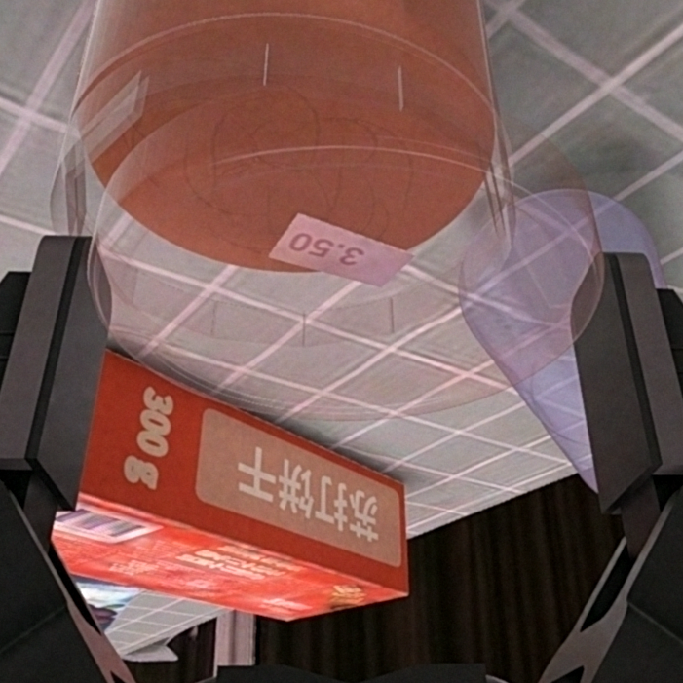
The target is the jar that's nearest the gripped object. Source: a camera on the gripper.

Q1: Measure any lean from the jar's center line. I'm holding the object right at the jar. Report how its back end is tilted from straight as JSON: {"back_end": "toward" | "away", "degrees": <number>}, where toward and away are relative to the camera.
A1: {"back_end": "toward", "degrees": 2}
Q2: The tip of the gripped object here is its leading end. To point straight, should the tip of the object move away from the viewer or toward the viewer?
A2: toward
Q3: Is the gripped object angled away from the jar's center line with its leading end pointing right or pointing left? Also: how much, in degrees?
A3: 0 deg
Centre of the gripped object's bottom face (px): [348, 262]
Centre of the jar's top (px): [289, 244]
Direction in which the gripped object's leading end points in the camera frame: [-0.02, -0.80, 0.59]
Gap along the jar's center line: 4 mm
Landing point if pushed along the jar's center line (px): [348, 243]
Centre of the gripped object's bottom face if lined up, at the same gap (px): [288, 263]
